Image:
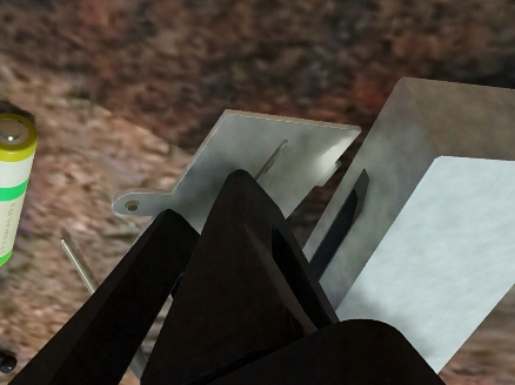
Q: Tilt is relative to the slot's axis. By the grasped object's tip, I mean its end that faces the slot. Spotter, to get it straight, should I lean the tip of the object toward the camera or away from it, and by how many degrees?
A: Toward the camera, 10°
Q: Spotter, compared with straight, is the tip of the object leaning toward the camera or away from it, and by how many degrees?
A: Away from the camera, 10°
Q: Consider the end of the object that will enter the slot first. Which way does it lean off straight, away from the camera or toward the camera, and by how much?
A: Away from the camera, 10°
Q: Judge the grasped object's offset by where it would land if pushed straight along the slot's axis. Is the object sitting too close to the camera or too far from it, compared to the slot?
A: Too close
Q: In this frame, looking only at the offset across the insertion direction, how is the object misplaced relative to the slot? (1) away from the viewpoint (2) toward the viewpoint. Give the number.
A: 2
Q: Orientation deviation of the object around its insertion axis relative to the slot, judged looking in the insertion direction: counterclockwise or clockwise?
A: clockwise
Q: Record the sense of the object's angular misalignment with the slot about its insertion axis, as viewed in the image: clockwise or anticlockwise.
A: clockwise
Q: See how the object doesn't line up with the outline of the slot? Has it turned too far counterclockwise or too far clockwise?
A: clockwise
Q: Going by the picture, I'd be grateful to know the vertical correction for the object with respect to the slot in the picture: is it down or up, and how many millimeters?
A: Down, 16 mm
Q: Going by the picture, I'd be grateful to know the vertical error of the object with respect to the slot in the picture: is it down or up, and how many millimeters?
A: Up, 16 mm
